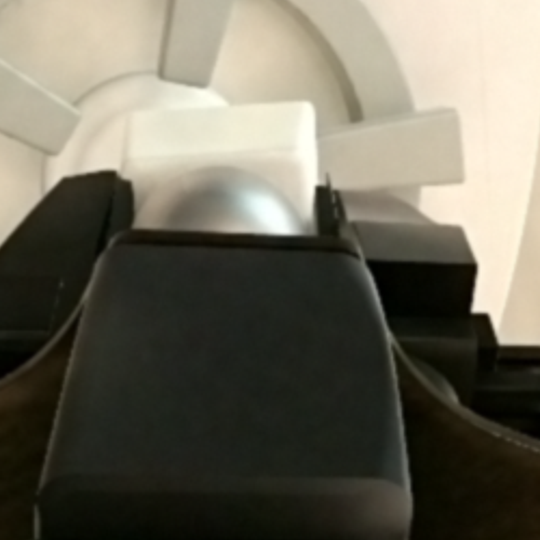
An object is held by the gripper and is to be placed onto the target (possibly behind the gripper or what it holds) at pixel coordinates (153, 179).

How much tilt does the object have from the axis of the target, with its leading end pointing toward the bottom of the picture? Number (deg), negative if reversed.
1.3
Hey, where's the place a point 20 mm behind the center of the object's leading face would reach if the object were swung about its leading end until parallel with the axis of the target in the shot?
[247, 215]
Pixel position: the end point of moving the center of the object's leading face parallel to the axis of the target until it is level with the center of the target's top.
[181, 172]
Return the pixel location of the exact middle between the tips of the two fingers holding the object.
[224, 228]
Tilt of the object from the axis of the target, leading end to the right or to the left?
Right
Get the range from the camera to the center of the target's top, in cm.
29.1 cm
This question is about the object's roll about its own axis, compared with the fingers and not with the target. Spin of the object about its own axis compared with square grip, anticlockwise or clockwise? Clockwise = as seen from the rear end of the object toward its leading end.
Anticlockwise
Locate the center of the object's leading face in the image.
[224, 200]
